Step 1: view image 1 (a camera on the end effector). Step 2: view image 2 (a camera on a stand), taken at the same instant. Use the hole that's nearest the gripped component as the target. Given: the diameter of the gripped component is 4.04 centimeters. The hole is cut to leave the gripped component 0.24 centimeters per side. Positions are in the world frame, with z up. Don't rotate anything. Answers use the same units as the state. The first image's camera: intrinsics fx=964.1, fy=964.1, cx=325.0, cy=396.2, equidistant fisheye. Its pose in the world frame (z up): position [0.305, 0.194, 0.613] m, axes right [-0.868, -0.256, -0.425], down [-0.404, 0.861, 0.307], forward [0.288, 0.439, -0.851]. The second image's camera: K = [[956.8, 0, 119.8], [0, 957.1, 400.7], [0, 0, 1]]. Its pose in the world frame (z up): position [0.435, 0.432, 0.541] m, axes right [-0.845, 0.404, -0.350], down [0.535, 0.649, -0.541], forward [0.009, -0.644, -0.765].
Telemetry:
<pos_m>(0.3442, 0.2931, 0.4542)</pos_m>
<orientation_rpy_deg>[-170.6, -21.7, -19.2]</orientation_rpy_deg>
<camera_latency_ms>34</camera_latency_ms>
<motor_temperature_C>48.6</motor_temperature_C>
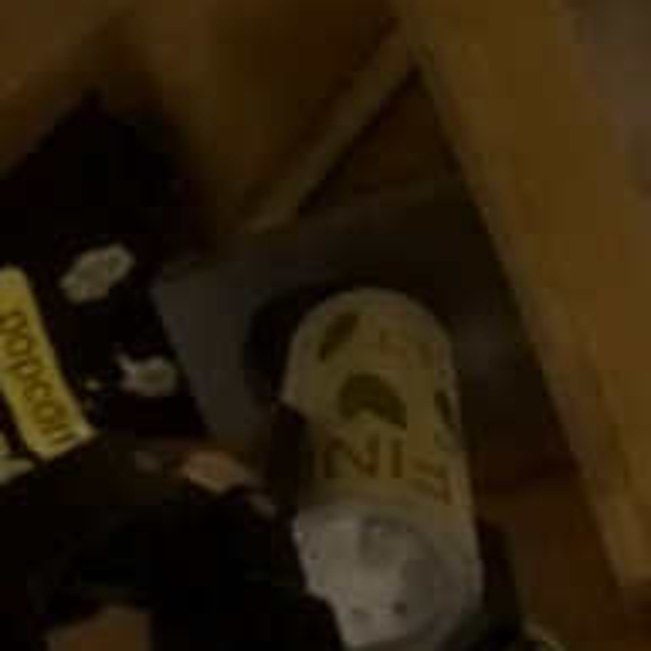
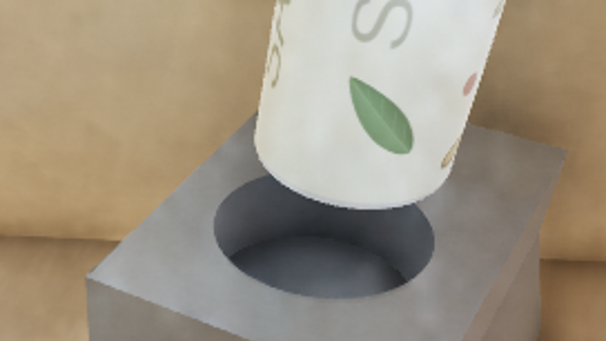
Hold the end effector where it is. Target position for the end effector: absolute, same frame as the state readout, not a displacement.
(0.3442, 0.2931, 0.4542)
